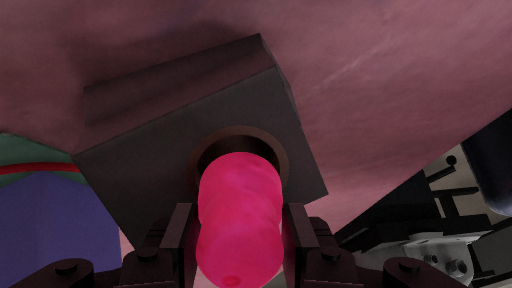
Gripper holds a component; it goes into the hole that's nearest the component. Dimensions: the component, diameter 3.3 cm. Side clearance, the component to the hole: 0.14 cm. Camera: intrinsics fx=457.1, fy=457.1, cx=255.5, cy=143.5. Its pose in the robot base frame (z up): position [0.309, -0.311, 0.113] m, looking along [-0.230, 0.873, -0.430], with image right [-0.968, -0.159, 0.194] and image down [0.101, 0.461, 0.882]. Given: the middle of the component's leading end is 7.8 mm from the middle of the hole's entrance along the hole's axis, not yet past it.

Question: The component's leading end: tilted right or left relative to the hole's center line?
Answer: Right

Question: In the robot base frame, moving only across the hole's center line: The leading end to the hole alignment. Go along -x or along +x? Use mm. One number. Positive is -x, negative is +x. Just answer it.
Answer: 0

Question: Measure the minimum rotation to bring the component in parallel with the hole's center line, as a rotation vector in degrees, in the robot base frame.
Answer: [0, -5, -4]

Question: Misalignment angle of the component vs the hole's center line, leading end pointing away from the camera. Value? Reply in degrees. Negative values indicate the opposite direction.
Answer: +1.5

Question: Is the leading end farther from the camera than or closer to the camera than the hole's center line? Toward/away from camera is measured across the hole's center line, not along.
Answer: Farther

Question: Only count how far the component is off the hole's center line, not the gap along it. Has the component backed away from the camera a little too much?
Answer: Yes

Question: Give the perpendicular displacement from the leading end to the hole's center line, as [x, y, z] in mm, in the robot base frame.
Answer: [0.1, -1.4, -1.1]
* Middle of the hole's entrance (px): [238, 173]
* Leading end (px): [240, 186]
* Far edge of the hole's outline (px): [245, 208]
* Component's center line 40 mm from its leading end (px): [239, 247]
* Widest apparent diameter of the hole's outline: 85 px
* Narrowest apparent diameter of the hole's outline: 74 px
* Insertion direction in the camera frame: [-0.14, -0.42, 0.90]
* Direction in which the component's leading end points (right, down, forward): [-0.03, -0.42, 0.91]
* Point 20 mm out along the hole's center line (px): [243, 198]
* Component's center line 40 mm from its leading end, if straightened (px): [254, 247]
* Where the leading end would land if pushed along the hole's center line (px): [238, 177]
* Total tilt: 6.7 degrees
